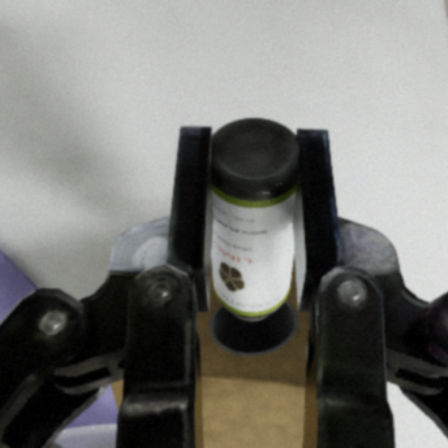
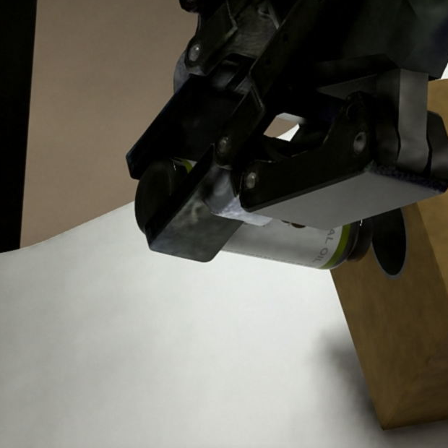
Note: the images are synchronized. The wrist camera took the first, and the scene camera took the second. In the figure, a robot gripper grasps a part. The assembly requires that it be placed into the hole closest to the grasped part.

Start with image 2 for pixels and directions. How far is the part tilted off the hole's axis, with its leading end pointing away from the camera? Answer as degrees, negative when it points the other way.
12.8
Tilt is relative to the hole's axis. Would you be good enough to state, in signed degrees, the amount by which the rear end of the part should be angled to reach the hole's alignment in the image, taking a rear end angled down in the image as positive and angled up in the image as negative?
+15.9°
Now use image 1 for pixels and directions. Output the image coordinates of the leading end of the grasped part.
[251, 298]
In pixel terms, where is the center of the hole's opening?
[253, 322]
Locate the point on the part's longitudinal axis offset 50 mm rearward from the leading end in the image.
[253, 202]
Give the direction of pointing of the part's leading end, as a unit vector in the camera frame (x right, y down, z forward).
[-0.02, 0.65, 0.76]
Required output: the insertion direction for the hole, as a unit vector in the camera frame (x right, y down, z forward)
[0.07, 0.87, 0.49]
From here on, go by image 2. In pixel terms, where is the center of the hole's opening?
[387, 230]
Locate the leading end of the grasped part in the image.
[357, 235]
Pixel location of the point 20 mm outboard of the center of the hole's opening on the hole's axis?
[324, 239]
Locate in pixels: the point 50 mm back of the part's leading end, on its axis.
[213, 207]
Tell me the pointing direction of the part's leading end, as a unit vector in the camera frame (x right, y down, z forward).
[0.84, 0.17, 0.52]
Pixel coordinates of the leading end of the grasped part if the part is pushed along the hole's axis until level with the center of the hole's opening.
[386, 231]
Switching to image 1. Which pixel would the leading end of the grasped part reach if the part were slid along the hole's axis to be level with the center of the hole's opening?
[253, 320]
